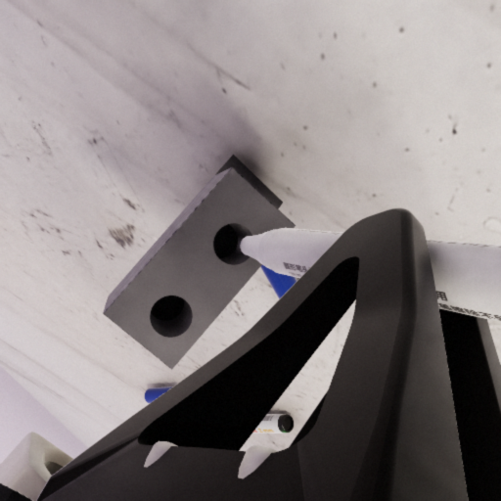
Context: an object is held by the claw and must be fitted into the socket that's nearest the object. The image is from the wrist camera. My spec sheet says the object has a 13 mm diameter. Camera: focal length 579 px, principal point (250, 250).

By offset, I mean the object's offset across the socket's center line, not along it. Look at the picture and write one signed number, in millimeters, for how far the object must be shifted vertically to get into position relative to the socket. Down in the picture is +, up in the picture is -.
+1.2 mm
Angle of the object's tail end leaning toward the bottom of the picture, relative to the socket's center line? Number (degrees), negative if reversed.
1
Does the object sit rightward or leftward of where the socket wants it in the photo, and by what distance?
Leftward, 2.3 mm
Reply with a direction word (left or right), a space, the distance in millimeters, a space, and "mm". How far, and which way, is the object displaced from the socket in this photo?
left 2.3 mm
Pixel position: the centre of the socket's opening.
(234, 244)
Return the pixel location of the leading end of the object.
(241, 244)
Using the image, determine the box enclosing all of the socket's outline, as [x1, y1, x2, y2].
[213, 223, 254, 264]
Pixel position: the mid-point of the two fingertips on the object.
(413, 261)
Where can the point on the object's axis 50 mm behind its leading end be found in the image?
(331, 258)
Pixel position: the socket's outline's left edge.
(213, 244)
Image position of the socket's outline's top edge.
(234, 223)
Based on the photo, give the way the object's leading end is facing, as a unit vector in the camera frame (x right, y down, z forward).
[-0.46, -0.08, 0.88]
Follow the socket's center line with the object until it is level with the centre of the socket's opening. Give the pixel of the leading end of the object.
(227, 241)
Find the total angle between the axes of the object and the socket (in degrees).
16°
